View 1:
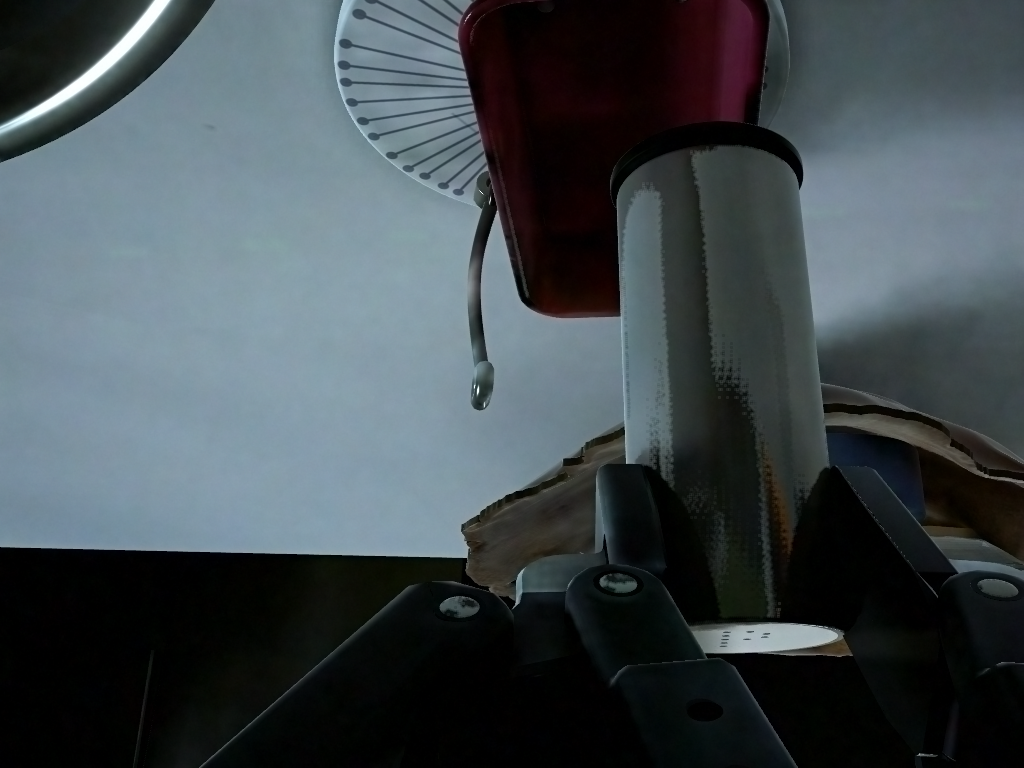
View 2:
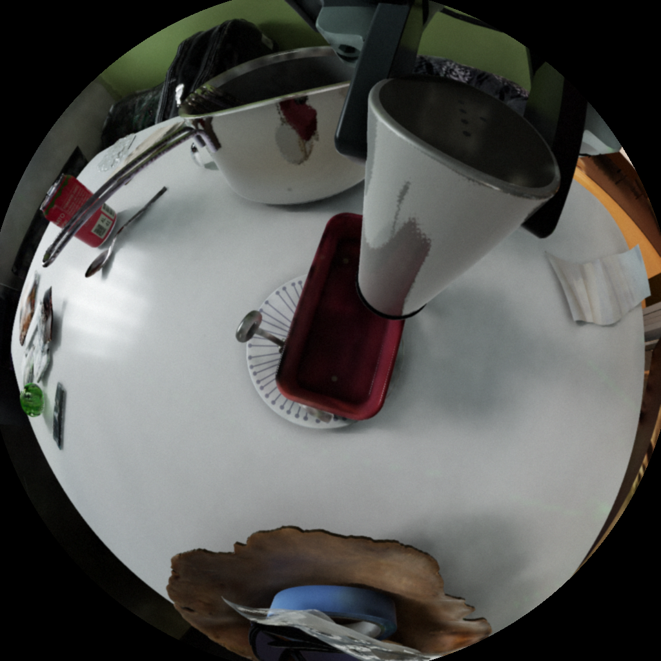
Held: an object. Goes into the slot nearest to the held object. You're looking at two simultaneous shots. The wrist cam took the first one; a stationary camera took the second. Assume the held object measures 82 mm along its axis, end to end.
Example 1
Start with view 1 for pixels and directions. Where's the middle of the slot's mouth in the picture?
(621,186)
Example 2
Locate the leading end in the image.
(704,176)
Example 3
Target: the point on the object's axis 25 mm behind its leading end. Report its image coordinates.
(713,300)
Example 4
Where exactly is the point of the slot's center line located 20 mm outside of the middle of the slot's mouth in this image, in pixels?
(620,274)
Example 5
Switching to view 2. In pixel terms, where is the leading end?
(393,282)
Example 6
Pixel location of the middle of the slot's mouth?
(353,302)
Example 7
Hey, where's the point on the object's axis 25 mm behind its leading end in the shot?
(406,259)
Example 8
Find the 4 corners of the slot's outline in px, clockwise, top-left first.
(335,212), (417,231), (374,419), (275,389)
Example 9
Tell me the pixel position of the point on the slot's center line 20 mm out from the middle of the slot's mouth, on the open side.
(353,285)
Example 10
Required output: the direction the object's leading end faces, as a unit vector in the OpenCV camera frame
[0.08, 0.12, 0.99]
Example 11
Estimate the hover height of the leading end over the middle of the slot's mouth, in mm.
6.9
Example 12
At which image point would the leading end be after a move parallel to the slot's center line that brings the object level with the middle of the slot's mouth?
(391,288)
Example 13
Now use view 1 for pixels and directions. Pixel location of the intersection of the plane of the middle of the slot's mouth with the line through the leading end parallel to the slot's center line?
(703,145)
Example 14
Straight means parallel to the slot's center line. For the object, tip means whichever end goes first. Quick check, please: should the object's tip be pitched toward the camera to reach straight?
No
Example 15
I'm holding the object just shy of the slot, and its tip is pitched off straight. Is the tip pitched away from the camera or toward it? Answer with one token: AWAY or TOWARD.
TOWARD
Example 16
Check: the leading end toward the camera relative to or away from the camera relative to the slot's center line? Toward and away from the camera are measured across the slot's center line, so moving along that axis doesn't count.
Toward
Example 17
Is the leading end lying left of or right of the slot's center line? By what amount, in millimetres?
15.5 mm right
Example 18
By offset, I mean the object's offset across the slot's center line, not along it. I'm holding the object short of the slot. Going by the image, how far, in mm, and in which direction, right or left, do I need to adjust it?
15.5 mm, left
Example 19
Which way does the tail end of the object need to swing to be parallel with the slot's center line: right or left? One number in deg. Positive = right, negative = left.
-2
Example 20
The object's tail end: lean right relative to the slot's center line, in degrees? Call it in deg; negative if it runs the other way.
2
